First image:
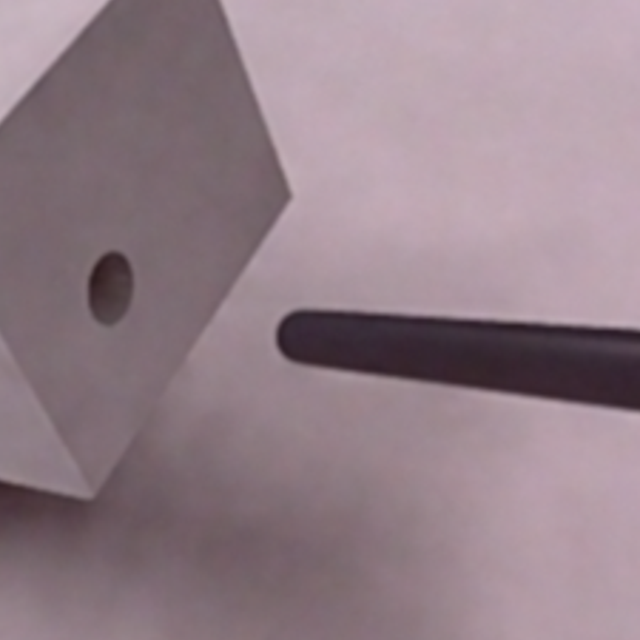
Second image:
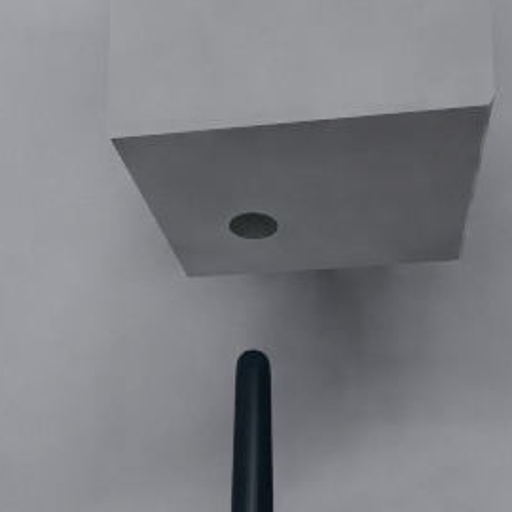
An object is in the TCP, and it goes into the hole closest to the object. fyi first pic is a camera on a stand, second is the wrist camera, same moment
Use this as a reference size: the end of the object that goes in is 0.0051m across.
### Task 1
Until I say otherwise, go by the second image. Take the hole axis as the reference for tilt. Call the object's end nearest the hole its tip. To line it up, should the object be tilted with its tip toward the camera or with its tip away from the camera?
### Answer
Tilt it 2° with its tip toward the camera.
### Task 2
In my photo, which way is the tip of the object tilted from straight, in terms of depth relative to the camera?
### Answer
Away from the camera
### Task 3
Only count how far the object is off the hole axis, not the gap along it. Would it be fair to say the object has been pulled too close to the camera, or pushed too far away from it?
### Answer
pushed
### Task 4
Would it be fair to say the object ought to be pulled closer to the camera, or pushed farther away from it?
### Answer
pulled
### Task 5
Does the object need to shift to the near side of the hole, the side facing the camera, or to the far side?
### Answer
near
